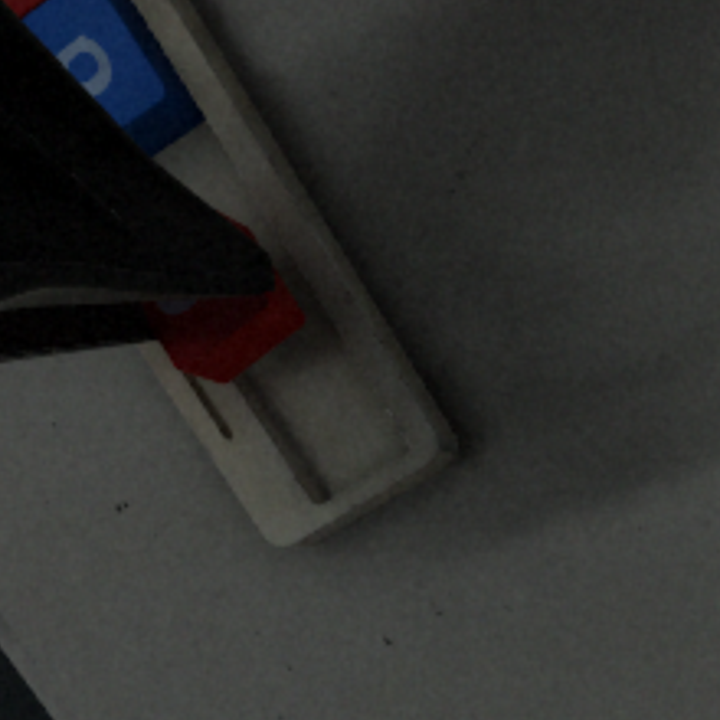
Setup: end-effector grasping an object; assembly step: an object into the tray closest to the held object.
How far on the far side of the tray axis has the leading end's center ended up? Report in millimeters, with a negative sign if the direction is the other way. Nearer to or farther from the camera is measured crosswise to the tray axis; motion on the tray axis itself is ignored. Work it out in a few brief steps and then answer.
Leading end at (234, 306), tray at (253, 306)
Gap along the axis ≈ 3.3 mm
Pushed straight in, it lands at (247, 311)
Its miss has a component of 5.2 px to the far side
Scale that way ≈ 3.8 px/mm
Offset = 5.2 / 3.8 = 1.4 mm
Answer: 1.4
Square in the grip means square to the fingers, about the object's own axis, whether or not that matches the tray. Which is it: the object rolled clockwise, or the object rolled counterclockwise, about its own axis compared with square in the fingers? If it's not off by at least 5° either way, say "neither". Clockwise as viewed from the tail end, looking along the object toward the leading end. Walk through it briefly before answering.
Across its leading end, its midline runs from (190, 340) to (278, 272)
Square in the fingers, that would run from (184, 326) to (285, 286)
So it's rolled about 15° counterclockwise
Answer: counterclockwise
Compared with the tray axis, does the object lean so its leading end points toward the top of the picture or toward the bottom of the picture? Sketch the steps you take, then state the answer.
Leading end at (234, 306)
10 mm back along its center line: (188, 286)
If it were straight, that would be at (190, 291)
The difference has a component of 4.2 px toward the top of the picture
At about 4.05 px/mm, that's 4.2 / 4.05 = 1.0 mm
Its tail end leans asin(1.0 / 10) = 6° that way, so its leading end points toward the bottom of the picture
Answer: down
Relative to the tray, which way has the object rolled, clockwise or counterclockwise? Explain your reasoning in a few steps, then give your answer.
Across its leading end, its midline runs from (190, 340) to (278, 272)
Matched to the tray, that would run from (188, 335) to (281, 277)
So it's rolled about 6° counterclockwise
Answer: counterclockwise
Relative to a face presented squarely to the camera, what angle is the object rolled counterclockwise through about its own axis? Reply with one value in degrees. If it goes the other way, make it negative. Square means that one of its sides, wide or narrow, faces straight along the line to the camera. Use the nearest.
-33
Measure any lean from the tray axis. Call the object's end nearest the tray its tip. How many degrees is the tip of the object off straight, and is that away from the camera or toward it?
5°, toward the camera
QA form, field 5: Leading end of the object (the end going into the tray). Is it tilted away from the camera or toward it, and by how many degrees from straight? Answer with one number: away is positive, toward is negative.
-5°
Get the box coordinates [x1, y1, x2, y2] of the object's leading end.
[160, 222, 310, 389]
